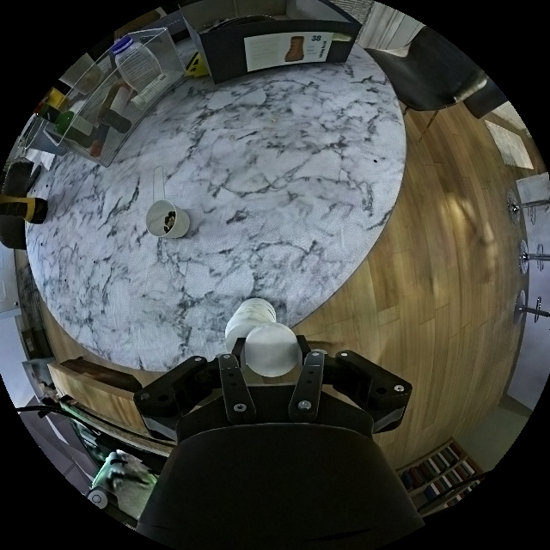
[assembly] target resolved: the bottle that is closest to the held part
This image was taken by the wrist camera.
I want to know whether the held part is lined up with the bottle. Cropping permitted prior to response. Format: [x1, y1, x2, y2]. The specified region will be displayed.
[190, 250, 360, 420]
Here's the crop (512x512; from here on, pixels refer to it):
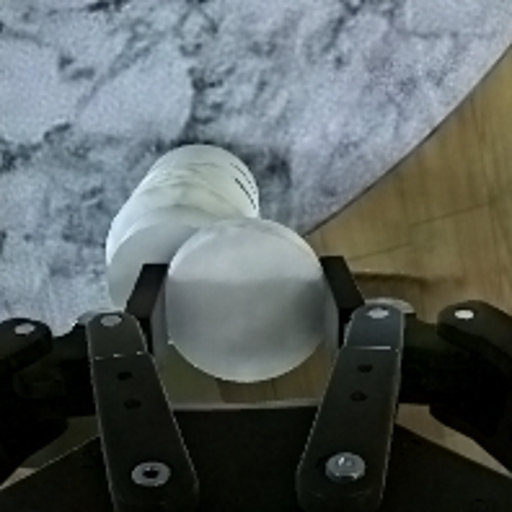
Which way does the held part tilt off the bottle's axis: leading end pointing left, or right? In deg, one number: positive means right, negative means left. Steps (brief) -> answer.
Leading end at (245, 293)
10 mm back along its center line: (245, 306)
If it were straight, that would be at (245, 308)
The difference has a component of 0.4 px left
At about 3.62 px/mm, that's 0.4 / 3.62 = 0.1 mm
Its back end leans asin(0.1 / 10) = 1° that way, so its leading end points right
Answer: +1
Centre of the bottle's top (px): (174, 286)
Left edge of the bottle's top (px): (107, 273)
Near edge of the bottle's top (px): (183, 223)
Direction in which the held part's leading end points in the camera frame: [-0.01, 0.01, 1.00]
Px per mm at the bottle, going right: 3.4
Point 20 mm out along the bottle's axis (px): (165, 317)
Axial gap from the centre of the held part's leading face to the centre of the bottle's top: 2.6 mm
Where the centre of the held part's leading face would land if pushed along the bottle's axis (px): (245, 290)
